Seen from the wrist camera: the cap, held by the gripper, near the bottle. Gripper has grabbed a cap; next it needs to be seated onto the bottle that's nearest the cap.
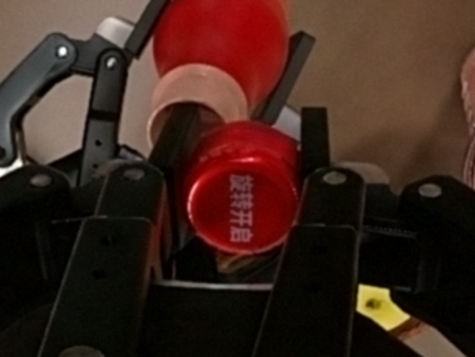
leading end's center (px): (246, 170)
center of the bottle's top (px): (189, 137)
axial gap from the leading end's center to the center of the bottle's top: 12.7 mm
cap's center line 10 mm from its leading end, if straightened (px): (243, 191)
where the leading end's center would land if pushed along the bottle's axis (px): (250, 146)
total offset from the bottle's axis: 16.5 mm
